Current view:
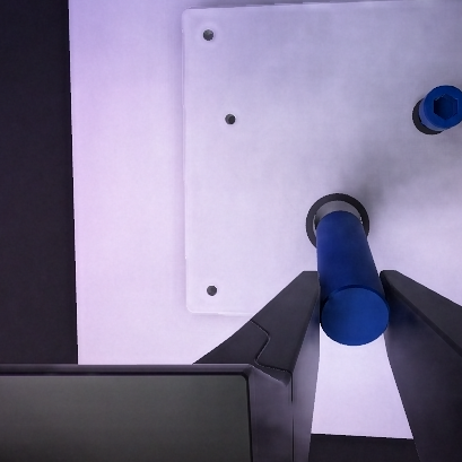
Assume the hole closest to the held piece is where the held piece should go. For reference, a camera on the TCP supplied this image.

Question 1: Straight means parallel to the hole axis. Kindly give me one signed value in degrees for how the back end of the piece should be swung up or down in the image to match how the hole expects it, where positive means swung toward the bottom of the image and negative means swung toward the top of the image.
-14.8°

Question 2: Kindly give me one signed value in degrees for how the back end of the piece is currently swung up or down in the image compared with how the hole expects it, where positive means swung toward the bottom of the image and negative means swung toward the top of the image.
+14.8°

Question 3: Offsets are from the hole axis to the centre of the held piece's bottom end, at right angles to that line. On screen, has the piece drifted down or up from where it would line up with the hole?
Down

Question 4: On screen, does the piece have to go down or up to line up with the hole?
Up

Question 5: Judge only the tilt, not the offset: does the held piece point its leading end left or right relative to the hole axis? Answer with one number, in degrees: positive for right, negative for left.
-4.4

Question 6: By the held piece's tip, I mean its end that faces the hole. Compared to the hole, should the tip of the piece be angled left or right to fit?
Right.

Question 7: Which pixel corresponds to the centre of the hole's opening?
[337, 225]

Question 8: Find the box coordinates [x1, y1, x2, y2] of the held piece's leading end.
[316, 210, 363, 253]

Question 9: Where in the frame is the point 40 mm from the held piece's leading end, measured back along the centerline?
[350, 295]

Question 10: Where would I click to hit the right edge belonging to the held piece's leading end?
[363, 232]

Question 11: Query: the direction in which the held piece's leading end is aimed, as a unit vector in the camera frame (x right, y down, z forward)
[0.01, -0.30, 0.95]

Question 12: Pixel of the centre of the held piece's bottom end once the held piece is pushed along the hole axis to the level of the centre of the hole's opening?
[339, 230]
